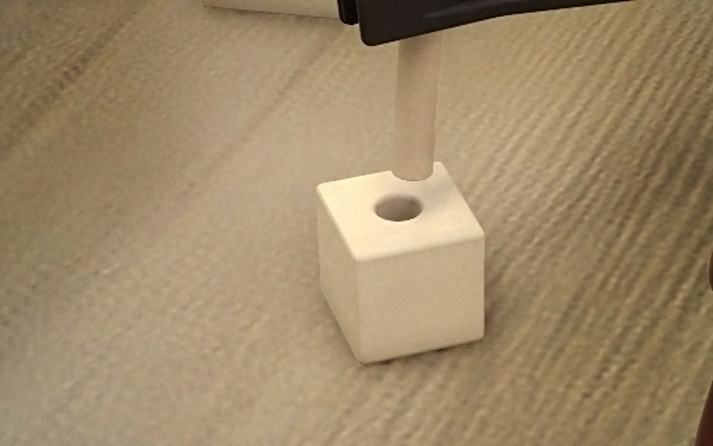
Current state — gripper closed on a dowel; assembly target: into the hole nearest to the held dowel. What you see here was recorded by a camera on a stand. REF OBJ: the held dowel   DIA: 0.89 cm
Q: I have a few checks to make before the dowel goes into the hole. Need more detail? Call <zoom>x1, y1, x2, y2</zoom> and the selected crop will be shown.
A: <zoom>310, 20, 550, 260</zoom>
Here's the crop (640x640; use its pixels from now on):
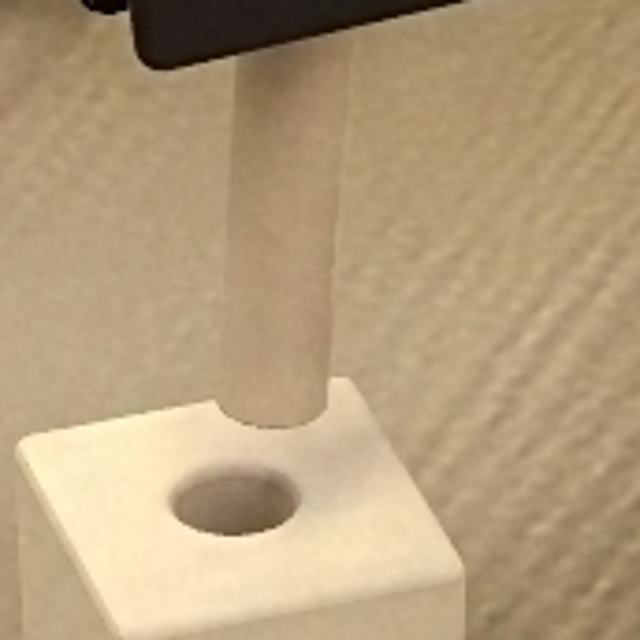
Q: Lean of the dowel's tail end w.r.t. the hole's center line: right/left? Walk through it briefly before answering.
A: Bottom at (270, 402)
20 mm back along its center line: (286, 176)
If it were straight, that would be at (266, 181)
The difference has a component of 20.5 px right
At about 13.17 px/mm, that's 20.5 / 13.17 = 1.6 mm
Its tail end leans asin(1.6 / 20) = 5° that way, so its bottom points left
Answer: Right
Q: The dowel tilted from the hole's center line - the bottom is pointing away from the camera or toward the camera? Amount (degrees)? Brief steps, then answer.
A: If it were straight, the dowel would be seen about 57° from end-on
It's seen about 60° from end-on
Its tail end leans 60 - 57 = 3° away from the camera, so its bottom points toward the camera
Answer: Toward, 3°
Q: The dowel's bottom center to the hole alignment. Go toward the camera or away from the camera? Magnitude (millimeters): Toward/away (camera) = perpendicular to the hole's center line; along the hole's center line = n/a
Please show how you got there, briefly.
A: Bottom at (270, 402), hole at (234, 495)
Gap along the axis ≈ 9.8 mm
Pushed straight in, it lands at (272, 506)
Its miss has a component of 12.2 px toward the camera
Scale that way ≈ 6.95 px/mm
Offset = 12.2 / 6.95 = 1.8 mm
Answer: Away, 1.8 mm
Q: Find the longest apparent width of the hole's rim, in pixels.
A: 129 px
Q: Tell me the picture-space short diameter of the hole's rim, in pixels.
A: 71 px
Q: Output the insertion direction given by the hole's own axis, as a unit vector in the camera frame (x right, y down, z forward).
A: [0.03, 0.83, 0.56]
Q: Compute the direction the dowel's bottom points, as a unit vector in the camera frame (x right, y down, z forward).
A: [-0.05, 0.85, 0.52]
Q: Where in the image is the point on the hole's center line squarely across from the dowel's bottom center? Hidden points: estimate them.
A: (232, 391)
